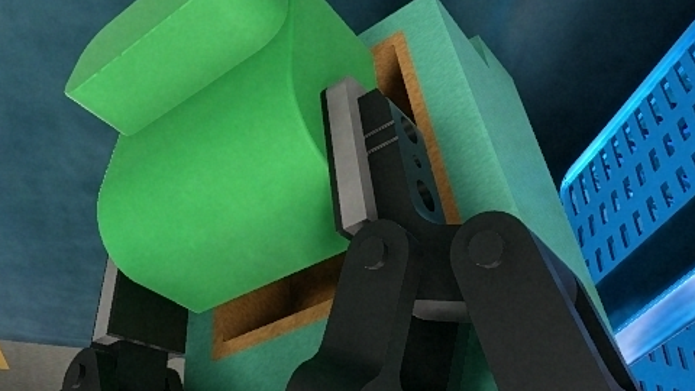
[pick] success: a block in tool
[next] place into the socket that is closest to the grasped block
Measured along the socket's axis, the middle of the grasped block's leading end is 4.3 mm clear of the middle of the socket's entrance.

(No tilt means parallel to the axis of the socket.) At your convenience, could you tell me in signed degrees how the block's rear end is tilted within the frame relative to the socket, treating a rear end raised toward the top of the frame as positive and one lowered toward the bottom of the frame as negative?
+4°

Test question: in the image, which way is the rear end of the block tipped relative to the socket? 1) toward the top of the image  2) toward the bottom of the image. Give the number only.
1

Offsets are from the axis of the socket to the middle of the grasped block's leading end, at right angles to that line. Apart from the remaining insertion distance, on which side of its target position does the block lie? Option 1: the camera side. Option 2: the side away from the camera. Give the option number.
2

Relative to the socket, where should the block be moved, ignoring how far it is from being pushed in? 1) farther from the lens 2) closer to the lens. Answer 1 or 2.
2

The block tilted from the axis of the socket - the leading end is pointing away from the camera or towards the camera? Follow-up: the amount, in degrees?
5° towards
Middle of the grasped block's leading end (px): [290, 175]
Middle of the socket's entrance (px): [313, 184]
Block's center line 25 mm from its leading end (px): [228, 126]
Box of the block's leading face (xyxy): [196, 53, 397, 314]
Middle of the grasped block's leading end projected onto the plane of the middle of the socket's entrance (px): [299, 182]
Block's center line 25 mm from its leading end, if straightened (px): [228, 134]
